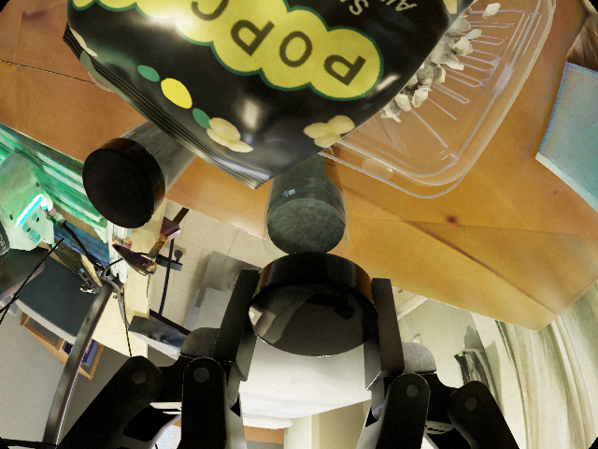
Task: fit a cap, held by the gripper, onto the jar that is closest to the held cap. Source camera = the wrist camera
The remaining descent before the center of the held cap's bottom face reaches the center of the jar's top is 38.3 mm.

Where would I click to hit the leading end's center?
(313, 298)
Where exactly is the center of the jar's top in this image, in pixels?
(305, 230)
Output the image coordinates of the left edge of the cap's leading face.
(254, 294)
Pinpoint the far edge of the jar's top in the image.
(306, 257)
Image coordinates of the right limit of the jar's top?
(344, 229)
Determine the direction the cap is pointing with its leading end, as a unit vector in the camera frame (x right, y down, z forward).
[0.09, -0.54, 0.84]
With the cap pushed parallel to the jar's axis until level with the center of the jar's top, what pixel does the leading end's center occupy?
(311, 230)
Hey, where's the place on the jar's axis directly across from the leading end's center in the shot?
(306, 298)
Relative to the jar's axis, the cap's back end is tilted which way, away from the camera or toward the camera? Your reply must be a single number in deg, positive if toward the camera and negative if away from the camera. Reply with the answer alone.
+6.3
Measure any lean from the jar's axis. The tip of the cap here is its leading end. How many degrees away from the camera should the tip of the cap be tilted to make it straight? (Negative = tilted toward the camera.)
-6.3°
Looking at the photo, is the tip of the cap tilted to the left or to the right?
To the right.
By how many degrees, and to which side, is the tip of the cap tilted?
4.1° to the right
